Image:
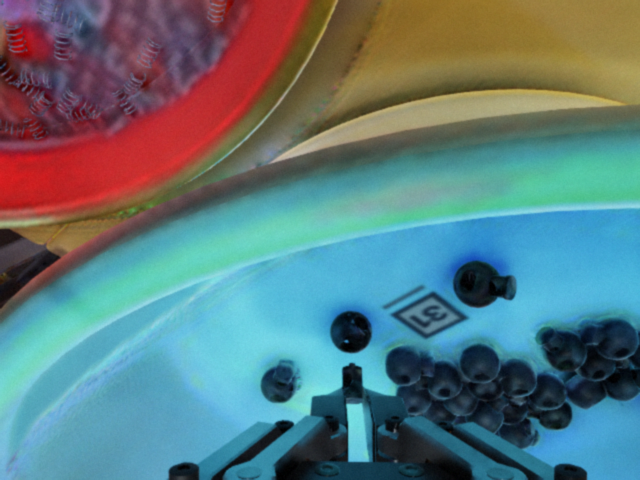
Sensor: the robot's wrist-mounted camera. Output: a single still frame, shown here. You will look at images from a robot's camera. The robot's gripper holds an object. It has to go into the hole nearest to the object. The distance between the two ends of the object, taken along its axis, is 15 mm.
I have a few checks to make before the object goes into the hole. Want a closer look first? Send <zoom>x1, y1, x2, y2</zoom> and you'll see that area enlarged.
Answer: <zoom>310, 330, 410, 430</zoom>
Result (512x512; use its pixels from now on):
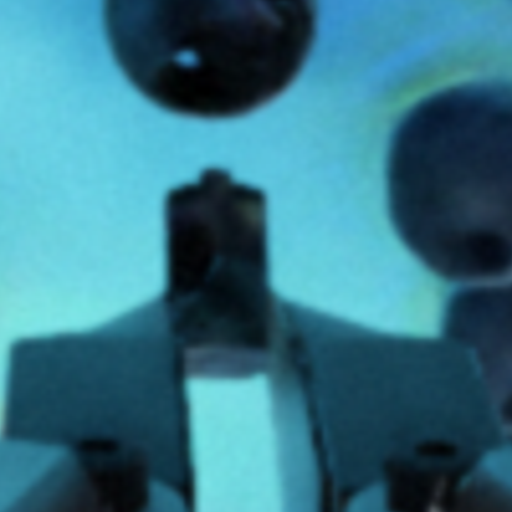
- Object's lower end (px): (214,173)
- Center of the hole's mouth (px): (211,81)
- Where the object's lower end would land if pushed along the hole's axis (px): (213,92)

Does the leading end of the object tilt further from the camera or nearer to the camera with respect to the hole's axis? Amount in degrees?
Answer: Nearer, 12 deg

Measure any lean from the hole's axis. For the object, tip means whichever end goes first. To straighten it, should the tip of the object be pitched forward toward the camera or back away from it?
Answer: The tip should be pitched back away from the camera.

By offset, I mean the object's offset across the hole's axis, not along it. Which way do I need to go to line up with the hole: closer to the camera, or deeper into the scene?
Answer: Closer to the camera.

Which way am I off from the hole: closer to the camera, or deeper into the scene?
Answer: Deeper into the scene.
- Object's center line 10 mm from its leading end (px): (217,295)
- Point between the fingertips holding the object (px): (217,313)
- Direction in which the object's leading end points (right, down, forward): [0.00, -0.84, 0.54]
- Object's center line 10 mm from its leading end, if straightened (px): (216,284)
